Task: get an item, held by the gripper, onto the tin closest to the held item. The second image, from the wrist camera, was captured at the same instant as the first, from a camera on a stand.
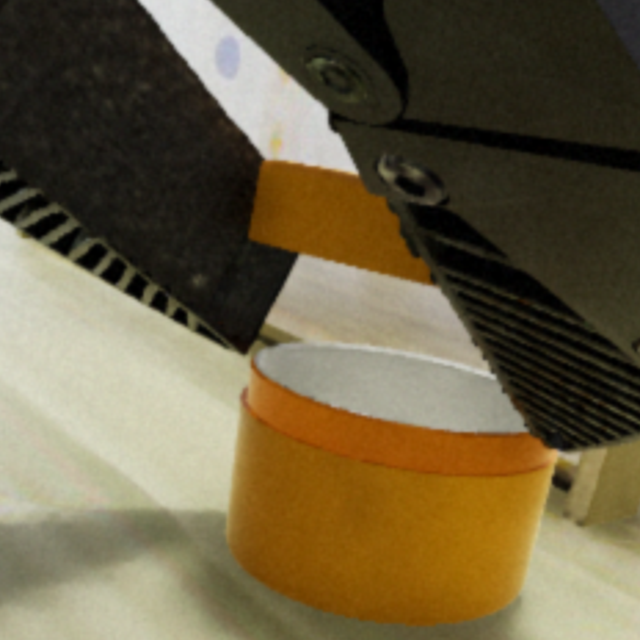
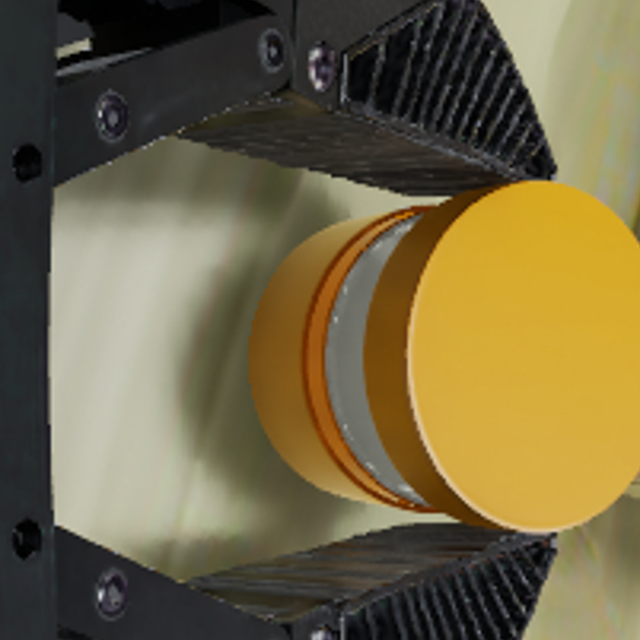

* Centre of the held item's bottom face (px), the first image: x=421, y=279
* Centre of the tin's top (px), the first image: x=409, y=382
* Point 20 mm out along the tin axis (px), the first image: x=432, y=257
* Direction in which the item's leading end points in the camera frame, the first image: [-0.23, 0.95, 0.21]
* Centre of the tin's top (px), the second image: x=458, y=358
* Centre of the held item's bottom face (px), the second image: x=503, y=357
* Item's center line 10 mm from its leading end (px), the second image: x=546, y=356
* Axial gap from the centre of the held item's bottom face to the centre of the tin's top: 16.5 mm
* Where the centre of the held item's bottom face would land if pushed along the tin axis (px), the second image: x=447, y=357
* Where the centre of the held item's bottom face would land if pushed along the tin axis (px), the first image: x=402, y=383
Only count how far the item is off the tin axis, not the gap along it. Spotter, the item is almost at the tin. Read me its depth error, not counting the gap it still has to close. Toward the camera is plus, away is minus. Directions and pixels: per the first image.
+1.8 mm
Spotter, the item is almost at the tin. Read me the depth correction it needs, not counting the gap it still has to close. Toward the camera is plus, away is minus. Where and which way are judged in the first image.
-1.8 mm
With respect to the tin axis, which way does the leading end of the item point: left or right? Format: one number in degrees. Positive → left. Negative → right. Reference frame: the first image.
+2
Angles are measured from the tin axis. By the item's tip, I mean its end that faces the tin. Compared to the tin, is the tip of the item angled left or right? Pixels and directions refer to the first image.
Left.
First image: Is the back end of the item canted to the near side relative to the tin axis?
No
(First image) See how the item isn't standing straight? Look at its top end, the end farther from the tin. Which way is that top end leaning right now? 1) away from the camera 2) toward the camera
1
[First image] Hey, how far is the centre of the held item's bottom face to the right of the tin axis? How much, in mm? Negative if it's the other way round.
-1.2
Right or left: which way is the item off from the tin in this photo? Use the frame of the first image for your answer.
It's off to the left.
